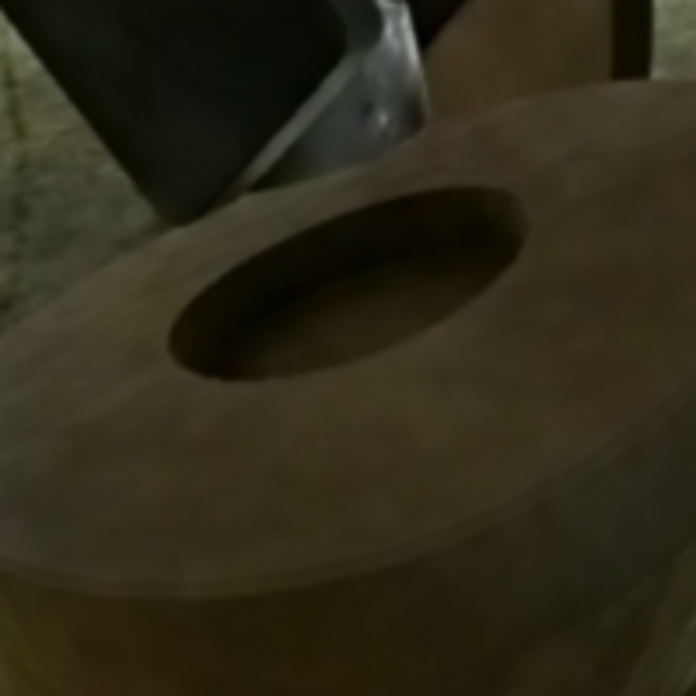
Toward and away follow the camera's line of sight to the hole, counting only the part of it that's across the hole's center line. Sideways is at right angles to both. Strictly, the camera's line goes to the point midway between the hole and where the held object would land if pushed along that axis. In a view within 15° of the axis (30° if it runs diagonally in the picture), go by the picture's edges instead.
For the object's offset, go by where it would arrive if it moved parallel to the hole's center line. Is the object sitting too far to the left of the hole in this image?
Yes
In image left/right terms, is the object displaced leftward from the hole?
Yes
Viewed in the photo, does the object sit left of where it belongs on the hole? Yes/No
Yes
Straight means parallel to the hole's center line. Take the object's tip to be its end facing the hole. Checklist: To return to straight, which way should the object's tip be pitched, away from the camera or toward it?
The tip should be pitched 4° away from the camera.
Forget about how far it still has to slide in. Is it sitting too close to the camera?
No
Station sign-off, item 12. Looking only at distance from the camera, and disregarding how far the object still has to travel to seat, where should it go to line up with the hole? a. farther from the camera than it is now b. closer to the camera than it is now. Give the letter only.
b
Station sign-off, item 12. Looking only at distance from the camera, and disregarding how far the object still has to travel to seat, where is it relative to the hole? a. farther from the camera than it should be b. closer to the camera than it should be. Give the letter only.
a
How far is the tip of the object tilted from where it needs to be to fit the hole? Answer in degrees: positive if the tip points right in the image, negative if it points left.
-9°
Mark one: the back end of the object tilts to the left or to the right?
right
